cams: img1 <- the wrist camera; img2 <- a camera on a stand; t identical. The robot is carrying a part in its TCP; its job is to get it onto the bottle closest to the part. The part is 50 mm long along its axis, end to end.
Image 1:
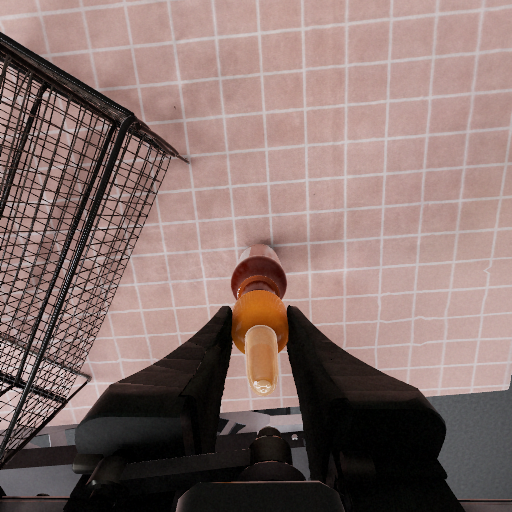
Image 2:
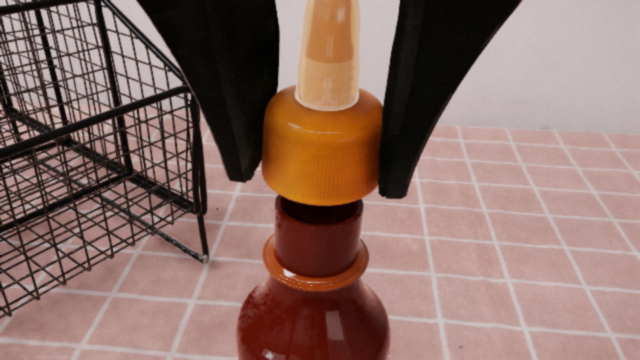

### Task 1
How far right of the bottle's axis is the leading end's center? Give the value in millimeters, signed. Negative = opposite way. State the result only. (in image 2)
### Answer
0
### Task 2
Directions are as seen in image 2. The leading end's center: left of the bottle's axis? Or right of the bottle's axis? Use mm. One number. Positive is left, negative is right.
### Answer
0
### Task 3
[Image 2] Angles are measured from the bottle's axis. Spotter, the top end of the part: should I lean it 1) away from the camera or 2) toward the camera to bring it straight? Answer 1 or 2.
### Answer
1
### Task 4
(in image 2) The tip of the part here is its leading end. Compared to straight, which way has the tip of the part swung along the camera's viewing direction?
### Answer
Away from the camera
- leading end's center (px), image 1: [259, 314]
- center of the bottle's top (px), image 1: [259, 307]
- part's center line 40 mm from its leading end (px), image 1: [260, 367]
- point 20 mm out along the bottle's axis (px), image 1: [259, 323]
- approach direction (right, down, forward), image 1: [0.01, -0.19, 0.98]
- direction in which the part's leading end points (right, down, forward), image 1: [0.01, -0.25, 0.97]
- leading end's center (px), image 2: [321, 170]
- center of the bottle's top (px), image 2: [319, 201]
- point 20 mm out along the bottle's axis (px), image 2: [322, 137]
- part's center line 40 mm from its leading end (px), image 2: [328, 22]
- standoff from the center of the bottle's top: 10 mm
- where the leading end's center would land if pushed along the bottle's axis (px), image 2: [320, 201]
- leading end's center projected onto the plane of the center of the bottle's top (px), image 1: [259, 307]
